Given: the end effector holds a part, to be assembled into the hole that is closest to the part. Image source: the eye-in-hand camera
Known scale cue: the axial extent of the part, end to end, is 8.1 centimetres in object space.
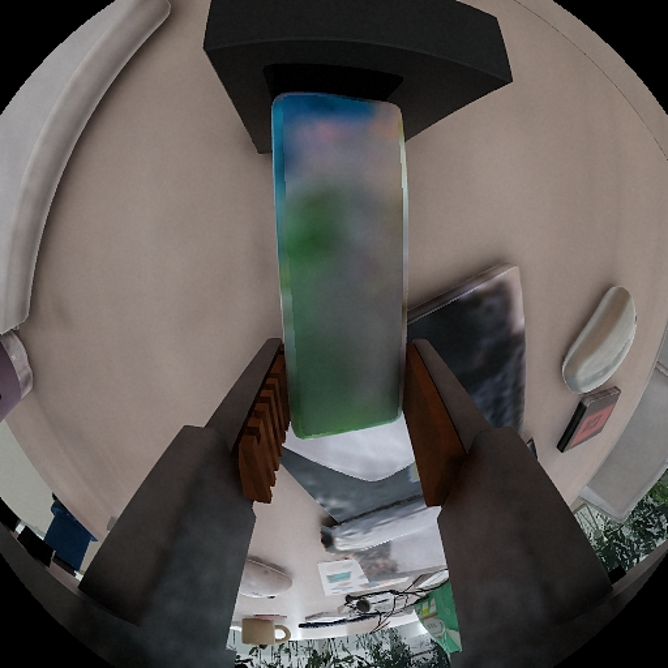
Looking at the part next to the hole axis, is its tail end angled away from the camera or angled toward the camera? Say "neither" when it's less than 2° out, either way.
Toward

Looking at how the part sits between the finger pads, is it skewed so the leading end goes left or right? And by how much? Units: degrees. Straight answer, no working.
Left, 2°

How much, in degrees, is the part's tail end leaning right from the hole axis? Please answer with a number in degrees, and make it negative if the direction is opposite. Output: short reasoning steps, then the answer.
Leading end at (334, 113)
50 mm back along its center line: (343, 301)
If it were straight, that would be at (340, 295)
The difference has a component of 2.7 px right
At about 3.89 px/mm, that's 2.7 / 3.89 = 0.7 mm
Its tail end leans asin(0.7 / 50) = 1° that way, so its leading end points left
So: 1

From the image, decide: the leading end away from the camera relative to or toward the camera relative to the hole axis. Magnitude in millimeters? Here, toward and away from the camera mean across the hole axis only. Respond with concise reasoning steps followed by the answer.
Leading end at (334, 113), hole at (331, 87)
Gap along the axis ≈ 5.8 mm
Pushed straight in, it lands at (334, 95)
Its miss has a component of 8.0 px away from the camera
Scale that way ≈ 1.61 px/mm
Offset = 8.0 / 1.61 = 5.0 mm
So: Away, 5.0 mm

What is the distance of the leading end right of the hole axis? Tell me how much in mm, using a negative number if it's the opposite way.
0.6

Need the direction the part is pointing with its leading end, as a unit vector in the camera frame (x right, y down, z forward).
[-0.04, -0.97, -0.23]

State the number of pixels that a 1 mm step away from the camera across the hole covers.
1.7

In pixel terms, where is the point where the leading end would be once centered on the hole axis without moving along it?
(332, 106)

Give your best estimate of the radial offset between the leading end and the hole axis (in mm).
5.0 mm
